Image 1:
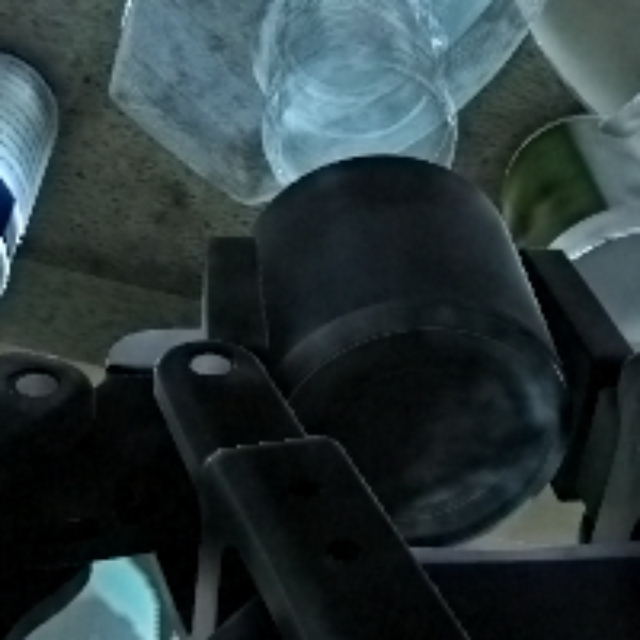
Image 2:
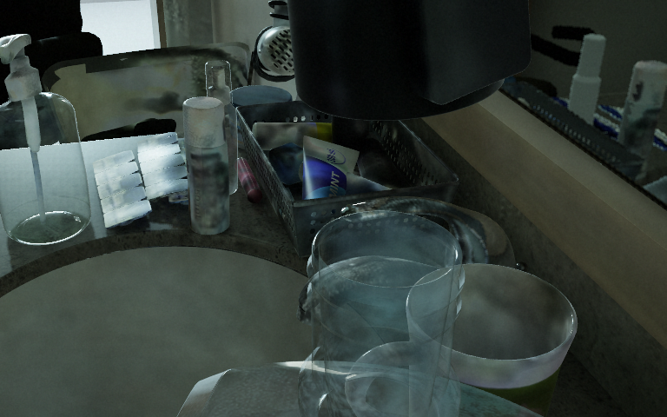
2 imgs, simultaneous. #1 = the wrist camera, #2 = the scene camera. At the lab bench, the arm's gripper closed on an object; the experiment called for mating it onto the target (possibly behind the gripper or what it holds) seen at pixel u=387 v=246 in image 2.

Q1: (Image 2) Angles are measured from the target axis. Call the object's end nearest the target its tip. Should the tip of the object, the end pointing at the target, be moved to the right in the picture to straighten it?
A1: No
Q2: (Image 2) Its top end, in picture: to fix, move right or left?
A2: right
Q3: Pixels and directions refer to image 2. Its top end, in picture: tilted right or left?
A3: left
